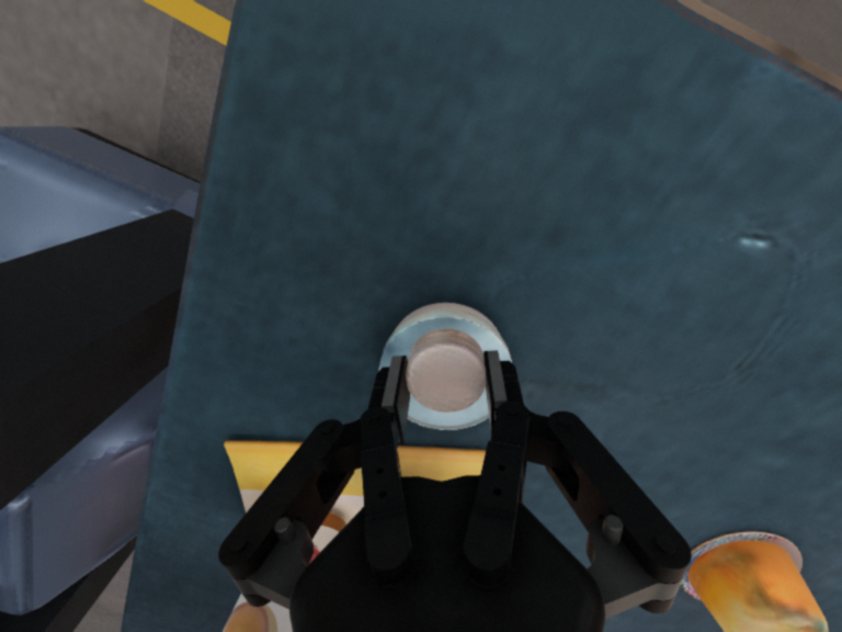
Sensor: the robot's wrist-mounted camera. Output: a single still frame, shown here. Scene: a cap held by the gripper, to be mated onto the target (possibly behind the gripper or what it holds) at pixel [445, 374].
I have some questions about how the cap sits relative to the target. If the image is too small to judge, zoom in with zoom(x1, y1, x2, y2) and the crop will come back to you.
zoom(270, 150, 590, 470)
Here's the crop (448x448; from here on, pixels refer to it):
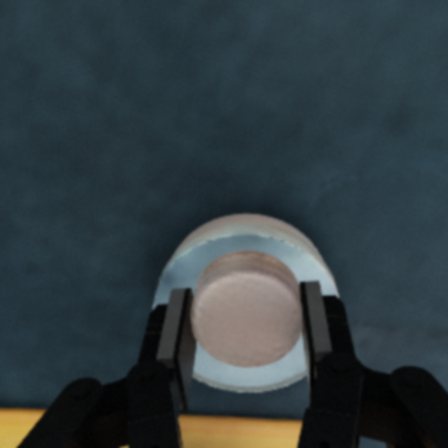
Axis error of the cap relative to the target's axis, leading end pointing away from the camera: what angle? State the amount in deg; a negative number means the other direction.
1
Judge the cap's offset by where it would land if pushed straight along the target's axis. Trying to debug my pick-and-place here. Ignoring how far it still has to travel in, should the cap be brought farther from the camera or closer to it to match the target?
Farther
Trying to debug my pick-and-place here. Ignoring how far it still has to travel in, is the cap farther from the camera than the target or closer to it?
Closer
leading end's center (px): (247, 297)
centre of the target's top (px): (245, 314)
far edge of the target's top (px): (244, 386)
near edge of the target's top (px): (247, 230)
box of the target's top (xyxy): [155, 231, 339, 386]
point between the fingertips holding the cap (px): (246, 315)
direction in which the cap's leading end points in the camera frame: [0.08, -0.42, 0.91]
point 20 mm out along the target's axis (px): (245, 343)
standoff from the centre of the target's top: 24 mm
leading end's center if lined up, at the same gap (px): (244, 349)
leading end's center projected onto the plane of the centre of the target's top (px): (248, 265)
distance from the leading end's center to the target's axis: 23 mm
